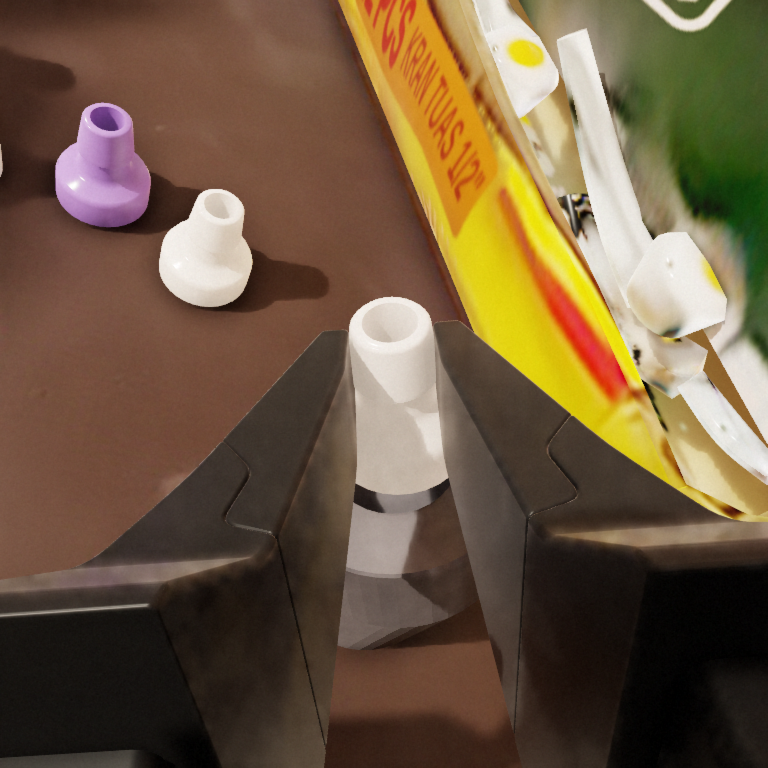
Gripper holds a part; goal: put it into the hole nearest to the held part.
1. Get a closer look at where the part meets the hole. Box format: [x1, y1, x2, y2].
[160, 220, 550, 610]
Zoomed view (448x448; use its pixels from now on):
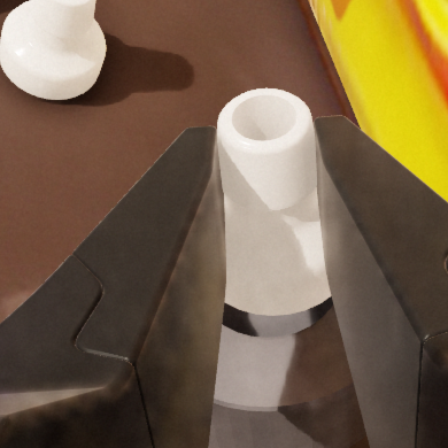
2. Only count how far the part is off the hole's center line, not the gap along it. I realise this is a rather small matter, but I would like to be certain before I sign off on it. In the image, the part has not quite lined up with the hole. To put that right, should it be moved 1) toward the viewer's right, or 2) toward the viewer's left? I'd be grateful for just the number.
2
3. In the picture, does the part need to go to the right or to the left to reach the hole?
It needs to go to the left.
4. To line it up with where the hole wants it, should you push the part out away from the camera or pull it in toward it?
Push out
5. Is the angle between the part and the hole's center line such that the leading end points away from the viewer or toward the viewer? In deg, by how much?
1.7° toward
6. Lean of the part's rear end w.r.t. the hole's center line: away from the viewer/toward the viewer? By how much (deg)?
1.7° away
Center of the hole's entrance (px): (269, 272)
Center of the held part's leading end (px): (275, 249)
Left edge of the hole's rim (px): (196, 279)
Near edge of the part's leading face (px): (282, 318)
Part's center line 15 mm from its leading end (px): (270, 185)
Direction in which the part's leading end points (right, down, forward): [0.07, 0.65, 0.75]
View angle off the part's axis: 36.8°
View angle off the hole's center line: 33.7°
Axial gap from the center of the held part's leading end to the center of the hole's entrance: 19.6 mm
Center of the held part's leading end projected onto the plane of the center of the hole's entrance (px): (281, 315)
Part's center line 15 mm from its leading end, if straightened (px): (270, 187)
